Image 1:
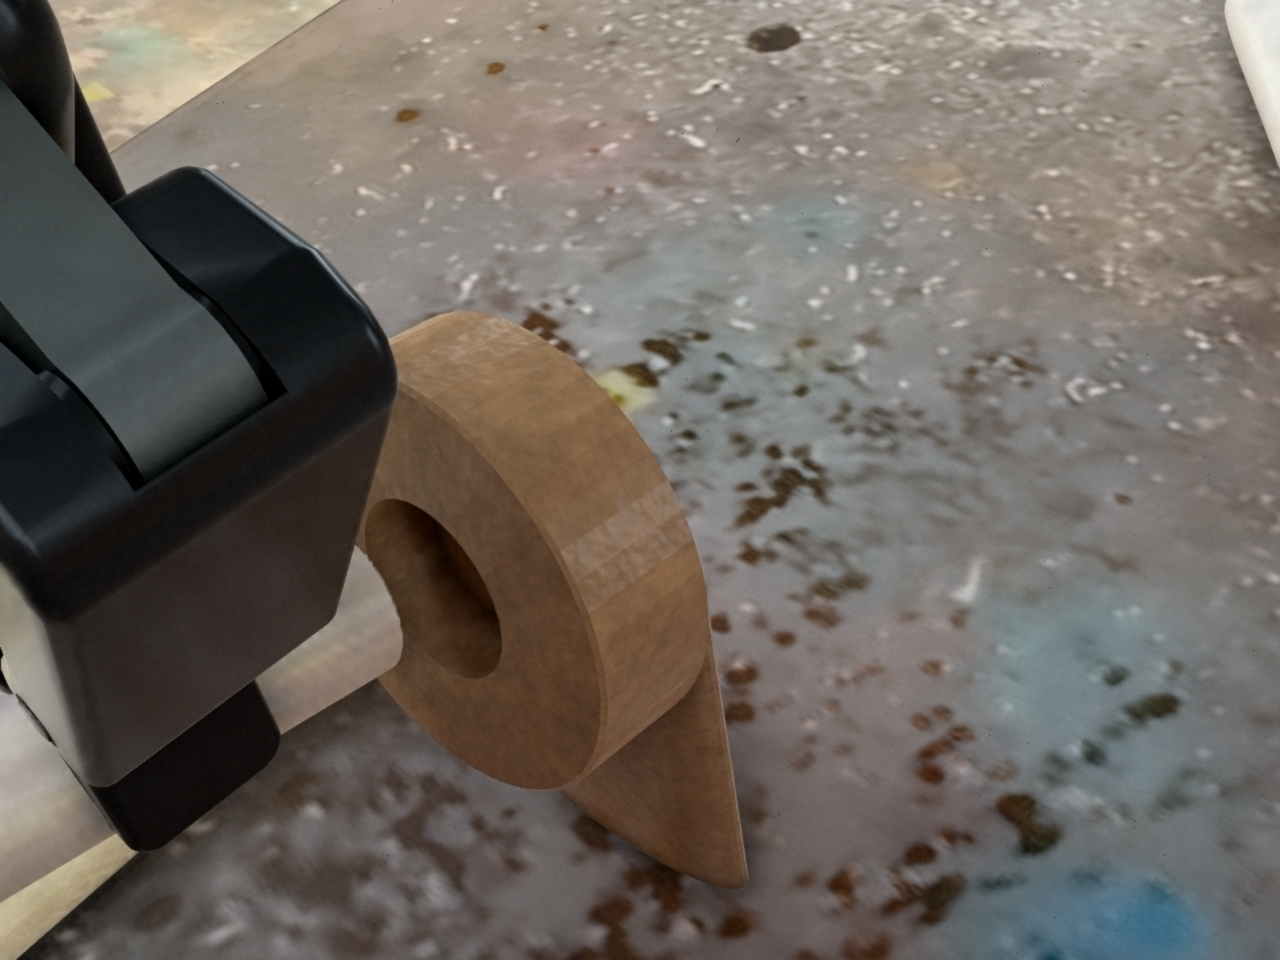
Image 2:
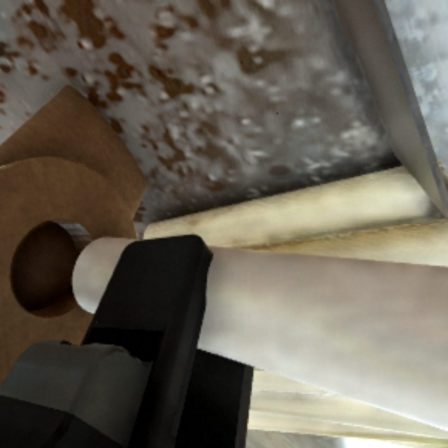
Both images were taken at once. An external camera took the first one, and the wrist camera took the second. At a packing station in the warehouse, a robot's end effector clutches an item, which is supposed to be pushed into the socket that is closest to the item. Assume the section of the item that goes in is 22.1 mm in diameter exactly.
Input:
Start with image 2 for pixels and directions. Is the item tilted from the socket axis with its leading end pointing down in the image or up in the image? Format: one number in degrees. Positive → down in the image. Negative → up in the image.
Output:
-2
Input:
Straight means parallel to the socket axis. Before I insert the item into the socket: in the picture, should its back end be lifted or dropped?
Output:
Lifted
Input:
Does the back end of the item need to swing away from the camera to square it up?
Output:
No
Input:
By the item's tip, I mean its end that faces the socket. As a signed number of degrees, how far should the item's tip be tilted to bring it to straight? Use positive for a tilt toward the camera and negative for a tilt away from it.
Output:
-2°
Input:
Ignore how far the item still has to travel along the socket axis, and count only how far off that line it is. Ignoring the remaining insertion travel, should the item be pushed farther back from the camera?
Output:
No.
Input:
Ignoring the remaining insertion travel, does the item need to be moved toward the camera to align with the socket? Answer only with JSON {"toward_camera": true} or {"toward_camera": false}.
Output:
{"toward_camera": true}
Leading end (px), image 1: (354, 596)
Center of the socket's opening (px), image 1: (431, 590)
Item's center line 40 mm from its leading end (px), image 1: (87, 744)
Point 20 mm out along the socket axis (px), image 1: (309, 668)
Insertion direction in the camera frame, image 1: [0.68, -0.45, 0.58]
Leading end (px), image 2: (102, 274)
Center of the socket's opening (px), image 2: (58, 266)
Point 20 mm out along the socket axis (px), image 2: (101, 272)
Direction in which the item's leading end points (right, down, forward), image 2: [-0.76, 0.07, 0.65]
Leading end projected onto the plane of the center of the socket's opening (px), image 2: (94, 272)
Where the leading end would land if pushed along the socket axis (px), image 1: (378, 581)
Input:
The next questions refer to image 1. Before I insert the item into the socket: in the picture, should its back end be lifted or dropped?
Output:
Dropped
